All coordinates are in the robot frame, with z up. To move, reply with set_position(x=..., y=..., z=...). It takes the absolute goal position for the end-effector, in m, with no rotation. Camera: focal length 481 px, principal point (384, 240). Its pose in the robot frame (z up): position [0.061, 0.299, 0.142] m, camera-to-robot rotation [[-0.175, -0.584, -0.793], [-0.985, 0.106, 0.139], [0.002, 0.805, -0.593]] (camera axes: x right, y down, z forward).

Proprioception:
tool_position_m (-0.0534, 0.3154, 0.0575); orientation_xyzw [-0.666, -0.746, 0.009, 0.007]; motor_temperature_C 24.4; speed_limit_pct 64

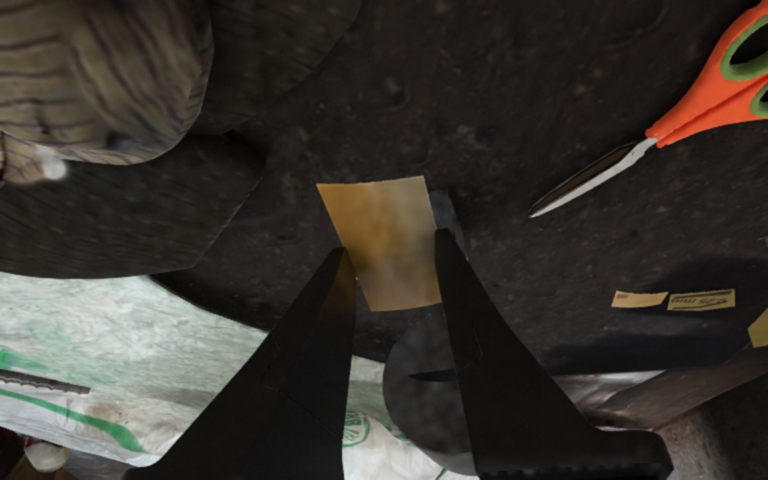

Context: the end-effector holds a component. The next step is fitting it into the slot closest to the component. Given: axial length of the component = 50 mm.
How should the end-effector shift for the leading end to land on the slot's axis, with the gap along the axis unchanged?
set_position(x=-0.0523, y=0.3087, z=0.0730)
